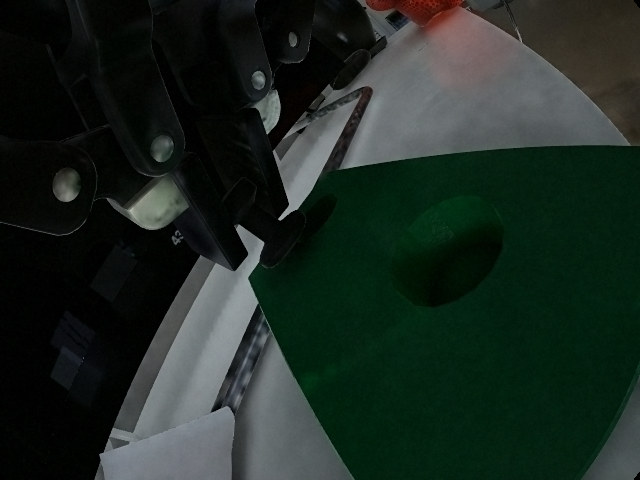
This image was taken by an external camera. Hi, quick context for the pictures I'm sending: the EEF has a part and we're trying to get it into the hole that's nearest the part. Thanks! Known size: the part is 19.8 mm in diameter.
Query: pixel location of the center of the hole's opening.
(315, 216)

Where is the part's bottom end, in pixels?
(286, 241)

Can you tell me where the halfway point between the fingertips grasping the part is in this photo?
(241, 229)

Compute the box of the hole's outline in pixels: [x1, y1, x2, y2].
[295, 192, 337, 242]

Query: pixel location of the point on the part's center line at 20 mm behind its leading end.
(232, 202)

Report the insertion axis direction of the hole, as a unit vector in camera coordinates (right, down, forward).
[0.72, 0.57, 0.39]

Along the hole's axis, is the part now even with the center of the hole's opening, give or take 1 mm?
no

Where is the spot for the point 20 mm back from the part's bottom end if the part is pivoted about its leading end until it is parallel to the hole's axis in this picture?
(232, 201)

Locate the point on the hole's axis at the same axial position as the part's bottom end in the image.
(304, 207)

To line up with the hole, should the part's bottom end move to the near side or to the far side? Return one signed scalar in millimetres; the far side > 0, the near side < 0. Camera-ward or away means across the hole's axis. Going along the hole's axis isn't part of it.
6.8

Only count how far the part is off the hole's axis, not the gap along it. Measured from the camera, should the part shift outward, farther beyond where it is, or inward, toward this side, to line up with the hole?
Outward

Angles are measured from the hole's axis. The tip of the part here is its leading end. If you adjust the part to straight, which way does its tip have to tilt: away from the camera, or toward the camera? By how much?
Away from the camera, 2 degrees

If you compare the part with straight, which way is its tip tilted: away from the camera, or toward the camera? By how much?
Toward the camera, 2 degrees

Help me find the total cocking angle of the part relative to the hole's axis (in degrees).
2°
